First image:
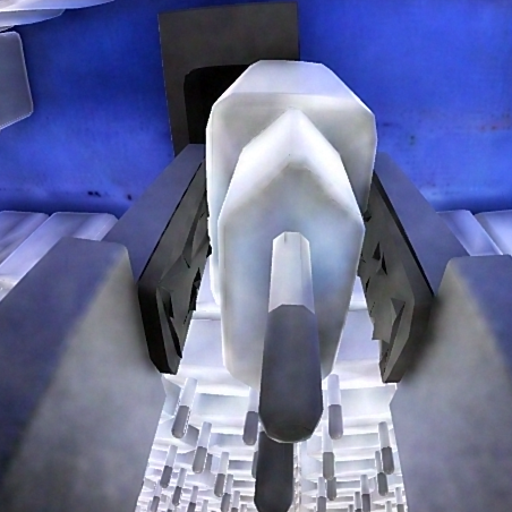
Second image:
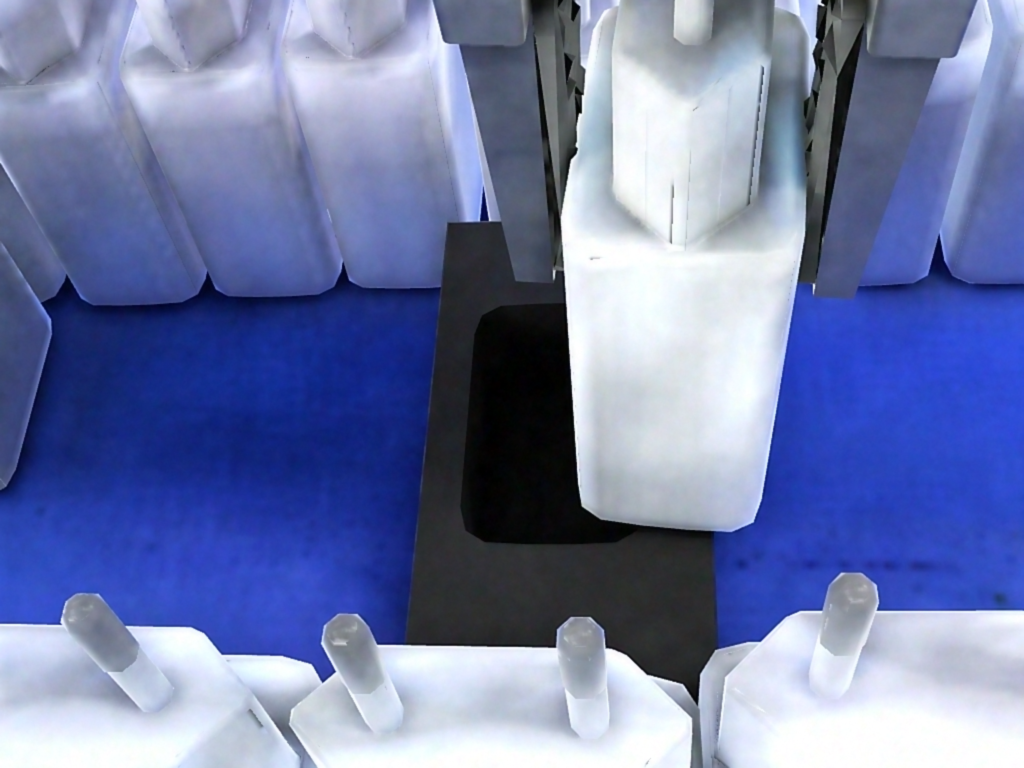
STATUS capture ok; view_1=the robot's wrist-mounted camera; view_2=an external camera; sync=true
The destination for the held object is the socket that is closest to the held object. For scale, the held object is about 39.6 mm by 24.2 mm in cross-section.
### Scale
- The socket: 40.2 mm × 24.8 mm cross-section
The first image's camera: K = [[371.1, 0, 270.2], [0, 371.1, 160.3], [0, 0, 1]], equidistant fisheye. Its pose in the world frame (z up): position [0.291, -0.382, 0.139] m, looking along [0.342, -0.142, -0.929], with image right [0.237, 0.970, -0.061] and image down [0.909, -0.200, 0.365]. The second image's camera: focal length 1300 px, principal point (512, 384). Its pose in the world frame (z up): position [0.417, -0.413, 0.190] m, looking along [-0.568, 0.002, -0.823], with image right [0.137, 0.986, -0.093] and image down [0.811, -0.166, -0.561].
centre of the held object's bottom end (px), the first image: (287, 129)
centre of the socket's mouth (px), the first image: (229, 133)
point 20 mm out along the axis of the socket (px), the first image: (215, 157)
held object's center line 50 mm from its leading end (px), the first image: (286, 213)
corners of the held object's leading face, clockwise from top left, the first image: (247, 58), (334, 63), (322, 194), (243, 189)
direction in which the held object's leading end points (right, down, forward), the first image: [0.04, -0.35, 0.94]
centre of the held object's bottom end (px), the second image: (676, 406)
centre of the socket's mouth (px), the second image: (554, 416)
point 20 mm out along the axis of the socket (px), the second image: (544, 332)
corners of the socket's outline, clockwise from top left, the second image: (476, 304), (642, 301), (644, 544), (457, 544)
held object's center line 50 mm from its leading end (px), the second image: (690, 148)
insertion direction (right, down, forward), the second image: [0.09, 0.56, 0.82]
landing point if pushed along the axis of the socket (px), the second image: (676, 410)
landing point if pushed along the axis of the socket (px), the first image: (287, 128)
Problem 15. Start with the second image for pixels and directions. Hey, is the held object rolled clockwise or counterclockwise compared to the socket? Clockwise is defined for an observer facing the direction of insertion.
clockwise
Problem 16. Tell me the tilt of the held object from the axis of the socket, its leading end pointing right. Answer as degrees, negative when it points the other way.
-1.0
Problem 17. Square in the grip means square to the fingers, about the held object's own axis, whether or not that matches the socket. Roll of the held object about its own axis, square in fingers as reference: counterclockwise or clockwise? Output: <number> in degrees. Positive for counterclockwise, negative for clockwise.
-1.1
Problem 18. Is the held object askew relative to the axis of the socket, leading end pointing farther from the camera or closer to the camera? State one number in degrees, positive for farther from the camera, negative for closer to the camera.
-0.8
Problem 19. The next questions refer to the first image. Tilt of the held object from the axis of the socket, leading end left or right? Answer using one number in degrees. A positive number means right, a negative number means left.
-0.6
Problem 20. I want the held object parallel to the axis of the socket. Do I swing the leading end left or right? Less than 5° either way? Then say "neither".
neither
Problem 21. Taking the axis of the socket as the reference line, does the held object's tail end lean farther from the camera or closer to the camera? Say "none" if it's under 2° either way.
none
